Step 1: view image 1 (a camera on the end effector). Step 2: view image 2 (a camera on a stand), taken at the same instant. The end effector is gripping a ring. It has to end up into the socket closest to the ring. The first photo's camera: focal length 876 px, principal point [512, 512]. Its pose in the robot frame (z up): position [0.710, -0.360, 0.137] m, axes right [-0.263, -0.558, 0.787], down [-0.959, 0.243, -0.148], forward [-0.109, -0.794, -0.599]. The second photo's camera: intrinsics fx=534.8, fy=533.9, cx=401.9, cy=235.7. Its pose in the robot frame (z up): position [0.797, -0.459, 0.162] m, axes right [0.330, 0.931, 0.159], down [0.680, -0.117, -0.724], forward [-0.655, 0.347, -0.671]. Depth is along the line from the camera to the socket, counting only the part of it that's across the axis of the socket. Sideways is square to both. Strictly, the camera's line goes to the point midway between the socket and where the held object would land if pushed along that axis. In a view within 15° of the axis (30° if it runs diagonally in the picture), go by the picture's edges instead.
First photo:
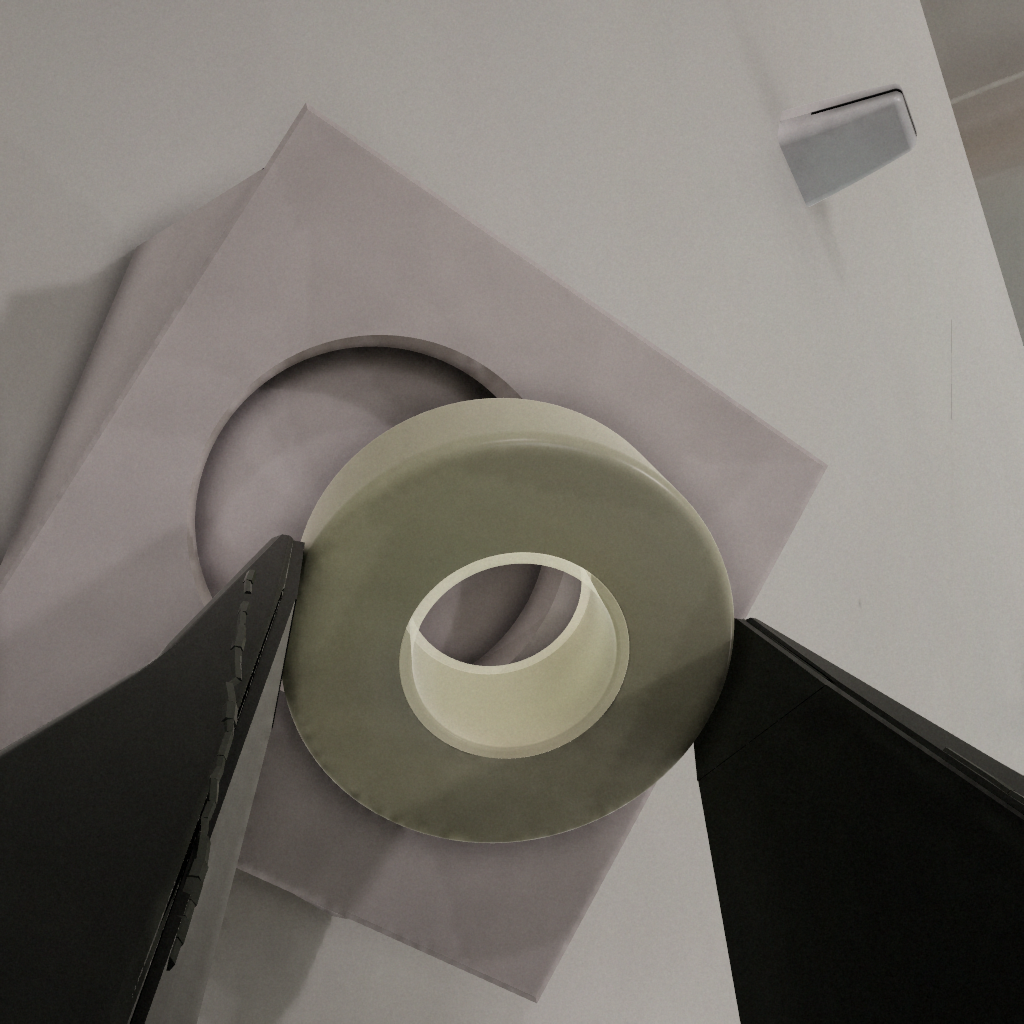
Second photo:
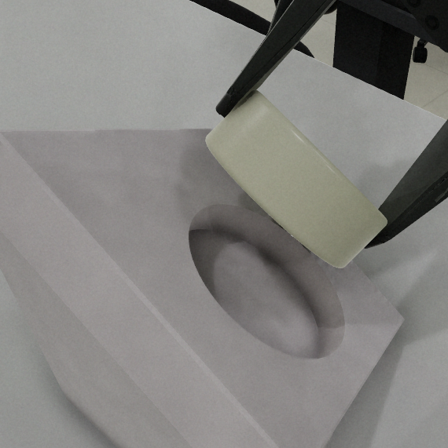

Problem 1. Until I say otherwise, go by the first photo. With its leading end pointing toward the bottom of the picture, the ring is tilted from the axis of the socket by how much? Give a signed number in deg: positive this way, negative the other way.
-17
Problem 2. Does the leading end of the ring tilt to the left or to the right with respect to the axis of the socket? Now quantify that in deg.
Right, 6°
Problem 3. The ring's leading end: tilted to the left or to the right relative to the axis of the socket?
Right
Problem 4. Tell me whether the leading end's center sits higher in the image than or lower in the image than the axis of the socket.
Lower
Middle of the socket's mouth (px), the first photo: [388, 527]
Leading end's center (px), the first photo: [495, 587]
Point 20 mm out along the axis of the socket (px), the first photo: [409, 537]
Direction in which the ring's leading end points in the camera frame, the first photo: [-0.14, -0.34, 0.93]
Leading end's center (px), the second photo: [275, 206]
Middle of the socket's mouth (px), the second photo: [274, 277]
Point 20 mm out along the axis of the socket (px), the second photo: [325, 229]
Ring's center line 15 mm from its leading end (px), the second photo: [316, 164]
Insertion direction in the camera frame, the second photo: [-0.72, 0.63, 0.30]
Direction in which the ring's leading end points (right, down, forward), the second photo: [-0.71, 0.71, -0.01]
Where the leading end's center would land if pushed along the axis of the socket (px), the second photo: [241, 240]
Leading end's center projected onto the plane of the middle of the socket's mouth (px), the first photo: [471, 574]
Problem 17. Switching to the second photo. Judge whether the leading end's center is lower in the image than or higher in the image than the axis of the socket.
Higher
